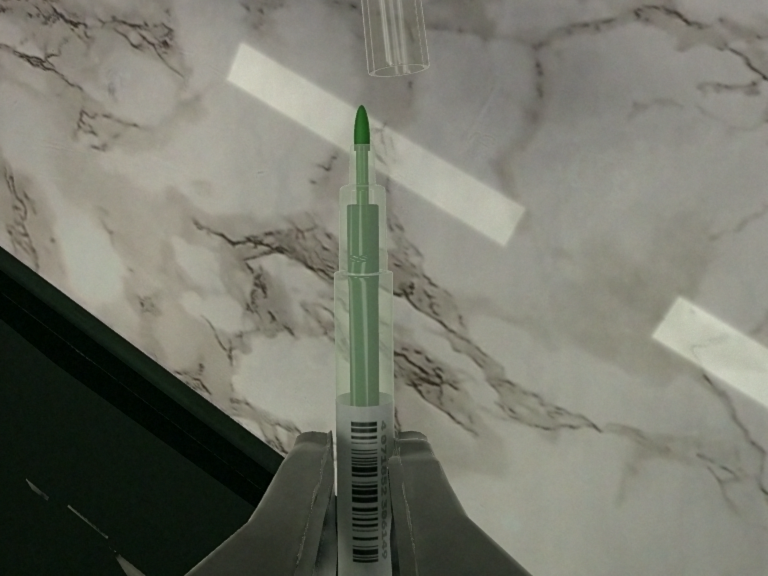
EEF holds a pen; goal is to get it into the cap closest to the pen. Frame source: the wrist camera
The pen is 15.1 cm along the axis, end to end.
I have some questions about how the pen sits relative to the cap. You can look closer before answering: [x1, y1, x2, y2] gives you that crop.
[270, 0, 560, 290]
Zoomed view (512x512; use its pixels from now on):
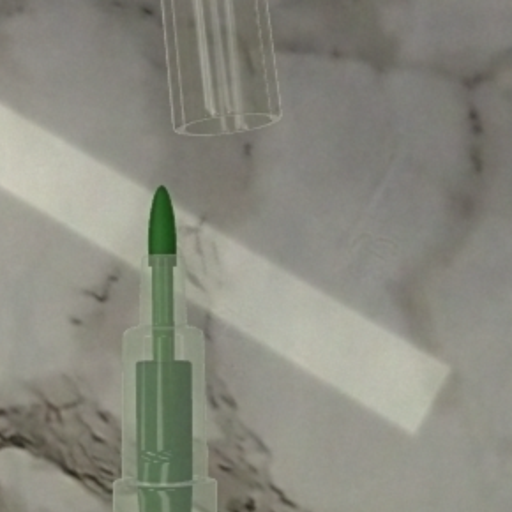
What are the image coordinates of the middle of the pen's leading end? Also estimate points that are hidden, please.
[161, 185]
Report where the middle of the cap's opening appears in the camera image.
[227, 124]
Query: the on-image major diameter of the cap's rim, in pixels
88 px
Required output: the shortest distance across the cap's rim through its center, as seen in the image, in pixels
15 px
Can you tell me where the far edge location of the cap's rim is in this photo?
[227, 131]
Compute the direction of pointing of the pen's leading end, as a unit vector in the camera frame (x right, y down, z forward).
[-0.01, -0.99, -0.14]
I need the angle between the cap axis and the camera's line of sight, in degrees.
80.4 degrees
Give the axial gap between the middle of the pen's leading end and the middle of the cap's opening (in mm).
6.2 mm
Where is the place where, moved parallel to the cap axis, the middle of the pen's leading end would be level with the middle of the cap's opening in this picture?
[153, 115]
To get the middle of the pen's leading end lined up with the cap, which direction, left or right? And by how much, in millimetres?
Right, 6.8 mm
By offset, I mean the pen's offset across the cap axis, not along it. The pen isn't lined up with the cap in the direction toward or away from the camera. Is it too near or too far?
Too near
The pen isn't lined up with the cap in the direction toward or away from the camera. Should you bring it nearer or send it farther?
Farther
